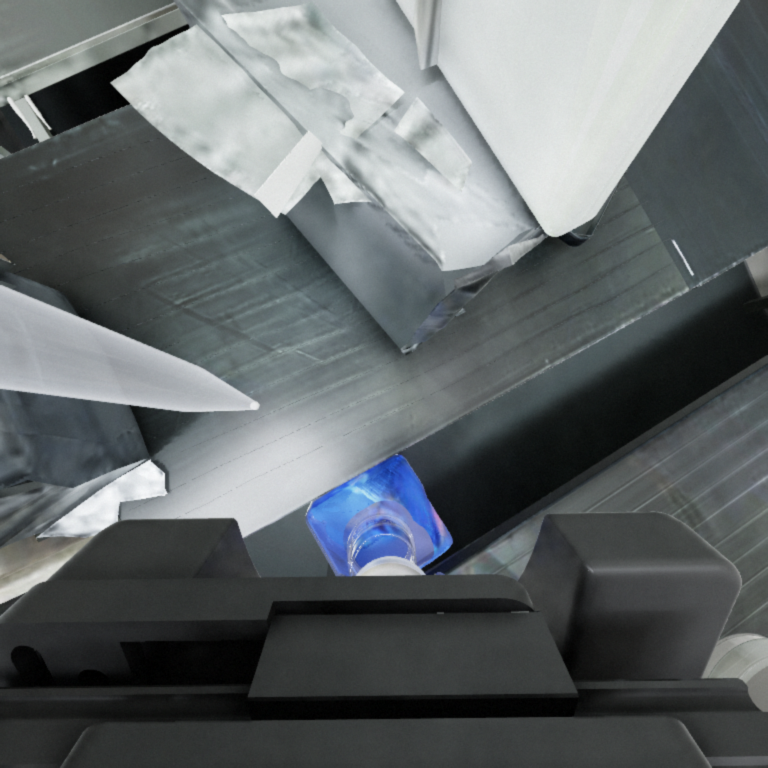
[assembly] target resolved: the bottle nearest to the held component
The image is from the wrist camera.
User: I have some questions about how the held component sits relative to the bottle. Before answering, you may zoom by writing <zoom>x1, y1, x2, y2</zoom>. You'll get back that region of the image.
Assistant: <zoom>290, 530, 480, 720</zoom>
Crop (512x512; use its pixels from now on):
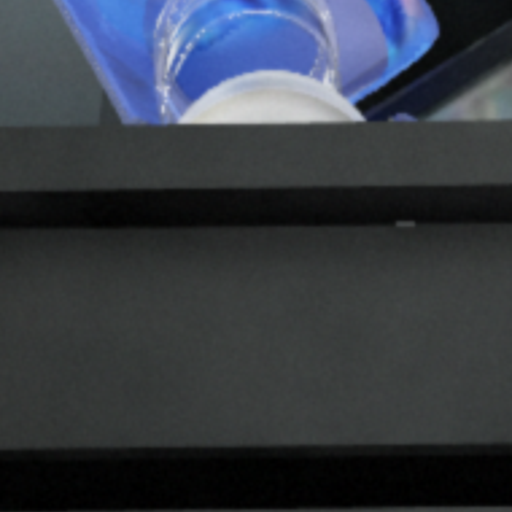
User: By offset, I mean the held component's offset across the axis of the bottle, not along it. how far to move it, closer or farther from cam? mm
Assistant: closer, 10 mm
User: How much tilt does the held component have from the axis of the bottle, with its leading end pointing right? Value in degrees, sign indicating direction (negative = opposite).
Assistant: 2.1
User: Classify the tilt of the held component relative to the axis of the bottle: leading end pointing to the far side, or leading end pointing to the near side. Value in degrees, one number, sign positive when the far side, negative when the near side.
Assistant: 19.4
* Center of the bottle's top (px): (252, 102)
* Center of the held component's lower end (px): (273, 208)
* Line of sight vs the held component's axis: 10.0°
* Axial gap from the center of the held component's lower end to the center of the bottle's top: 15 mm
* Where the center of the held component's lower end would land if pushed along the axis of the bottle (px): (262, 160)
